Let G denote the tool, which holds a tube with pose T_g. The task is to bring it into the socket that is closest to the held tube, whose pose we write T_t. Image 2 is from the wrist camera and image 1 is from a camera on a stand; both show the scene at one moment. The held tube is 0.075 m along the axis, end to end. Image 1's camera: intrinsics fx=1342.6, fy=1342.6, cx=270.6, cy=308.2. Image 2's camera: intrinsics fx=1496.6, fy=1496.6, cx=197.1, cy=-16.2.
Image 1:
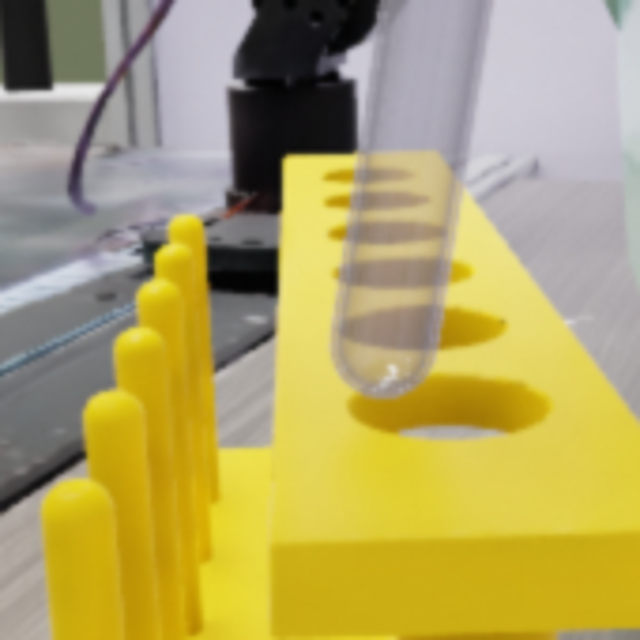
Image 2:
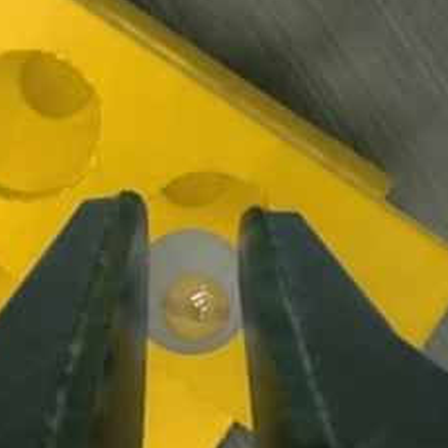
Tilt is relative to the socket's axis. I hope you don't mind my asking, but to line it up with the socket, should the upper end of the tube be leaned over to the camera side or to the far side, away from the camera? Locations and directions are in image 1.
Camera side

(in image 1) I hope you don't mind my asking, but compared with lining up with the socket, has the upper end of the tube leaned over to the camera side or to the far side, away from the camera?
Far side

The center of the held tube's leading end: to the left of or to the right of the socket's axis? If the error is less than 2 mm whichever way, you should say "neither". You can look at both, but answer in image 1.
Left

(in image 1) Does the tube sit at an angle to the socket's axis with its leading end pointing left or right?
Left

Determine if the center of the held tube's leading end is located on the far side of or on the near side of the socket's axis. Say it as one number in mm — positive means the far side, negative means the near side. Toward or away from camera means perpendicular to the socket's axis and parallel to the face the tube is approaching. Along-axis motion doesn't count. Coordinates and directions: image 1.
-4

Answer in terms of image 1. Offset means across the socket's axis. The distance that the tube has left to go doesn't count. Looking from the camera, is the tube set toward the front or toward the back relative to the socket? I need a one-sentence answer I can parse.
It is set toward the front.
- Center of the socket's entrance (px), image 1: (448, 403)
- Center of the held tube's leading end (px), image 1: (375, 397)
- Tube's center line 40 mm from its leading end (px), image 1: (433, 22)
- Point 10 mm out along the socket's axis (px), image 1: (447, 315)
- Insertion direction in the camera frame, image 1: [0.04, 0.97, 0.25]
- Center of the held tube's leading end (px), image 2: (196, 308)
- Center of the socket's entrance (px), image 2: (209, 246)
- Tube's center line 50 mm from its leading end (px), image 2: (193, 298)
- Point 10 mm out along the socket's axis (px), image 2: (212, 260)
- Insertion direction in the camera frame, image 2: [-0.04, -0.02, 1.00]
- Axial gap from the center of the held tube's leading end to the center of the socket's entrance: 2 mm
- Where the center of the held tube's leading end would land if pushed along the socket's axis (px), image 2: (195, 305)
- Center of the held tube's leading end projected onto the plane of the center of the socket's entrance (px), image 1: (375, 416)

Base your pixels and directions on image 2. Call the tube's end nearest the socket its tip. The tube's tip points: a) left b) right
b

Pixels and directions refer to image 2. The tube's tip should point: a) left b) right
a
